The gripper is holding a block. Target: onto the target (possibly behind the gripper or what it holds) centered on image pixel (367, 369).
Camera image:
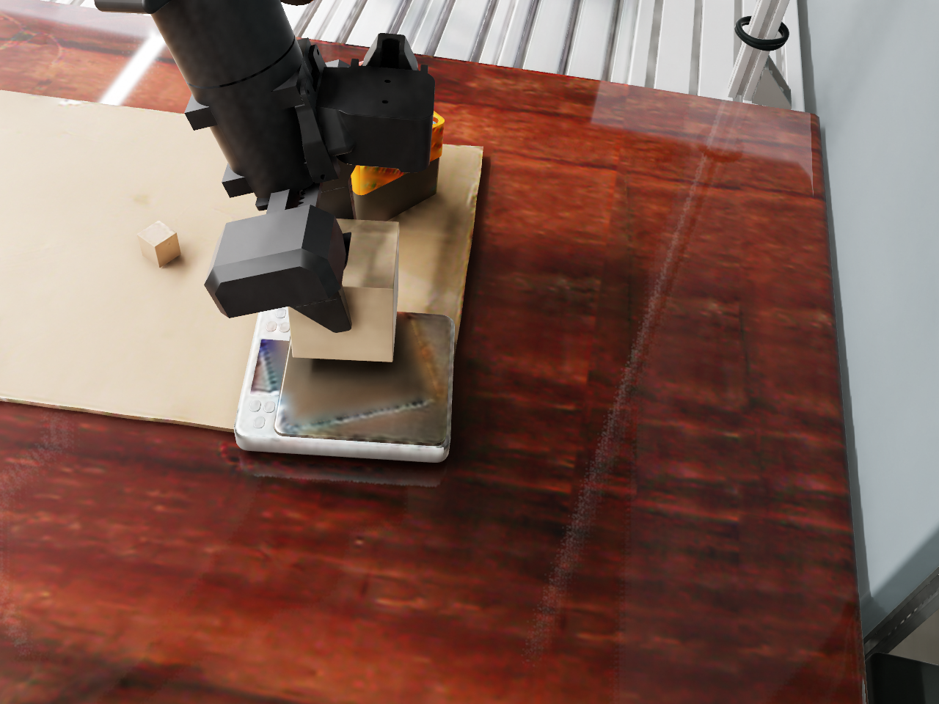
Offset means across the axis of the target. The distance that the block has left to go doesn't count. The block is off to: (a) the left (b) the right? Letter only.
a
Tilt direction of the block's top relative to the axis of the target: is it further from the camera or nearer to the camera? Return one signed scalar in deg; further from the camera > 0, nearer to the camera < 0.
4
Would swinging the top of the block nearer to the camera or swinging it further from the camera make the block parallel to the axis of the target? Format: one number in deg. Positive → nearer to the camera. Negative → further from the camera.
4
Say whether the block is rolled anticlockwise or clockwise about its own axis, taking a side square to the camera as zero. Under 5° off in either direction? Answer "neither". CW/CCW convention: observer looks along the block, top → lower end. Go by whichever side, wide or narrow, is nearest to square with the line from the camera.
Clockwise
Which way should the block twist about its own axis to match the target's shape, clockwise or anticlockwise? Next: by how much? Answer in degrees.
Clockwise, 1°
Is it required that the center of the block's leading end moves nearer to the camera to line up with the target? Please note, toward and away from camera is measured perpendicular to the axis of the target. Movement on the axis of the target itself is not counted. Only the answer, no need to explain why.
Yes
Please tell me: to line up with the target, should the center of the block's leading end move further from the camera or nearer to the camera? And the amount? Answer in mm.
Nearer, 26.9 mm
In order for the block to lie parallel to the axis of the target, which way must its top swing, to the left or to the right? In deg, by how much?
Right, 1°
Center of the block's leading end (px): (347, 325)
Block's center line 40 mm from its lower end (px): (345, 276)
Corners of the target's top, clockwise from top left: (295, 302), (451, 314), (446, 444), (271, 432)
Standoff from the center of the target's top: 10.5 mm
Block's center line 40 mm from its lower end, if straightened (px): (346, 280)
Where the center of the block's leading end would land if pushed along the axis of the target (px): (347, 336)
